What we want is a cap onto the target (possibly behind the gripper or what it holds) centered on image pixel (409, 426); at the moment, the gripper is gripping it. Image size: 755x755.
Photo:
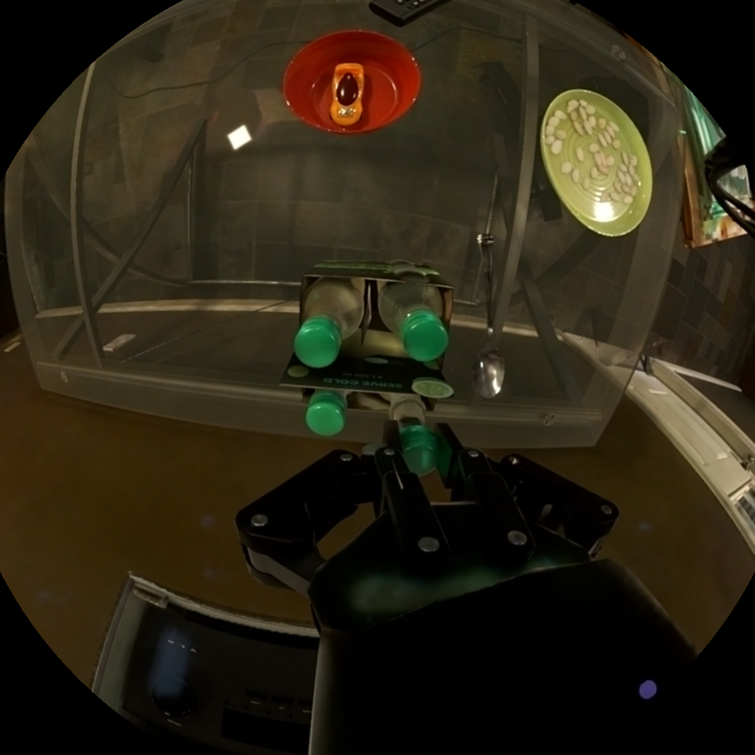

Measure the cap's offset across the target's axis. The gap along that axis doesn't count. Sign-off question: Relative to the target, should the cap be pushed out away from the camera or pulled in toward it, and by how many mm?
Out away from the camera, 6 mm
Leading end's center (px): [413, 441]
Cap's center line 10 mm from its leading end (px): [415, 453]
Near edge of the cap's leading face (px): [410, 425]
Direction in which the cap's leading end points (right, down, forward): [-0.01, -0.48, 0.88]
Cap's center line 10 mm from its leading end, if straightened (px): [415, 453]
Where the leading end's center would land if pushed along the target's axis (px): [409, 419]
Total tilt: 2°
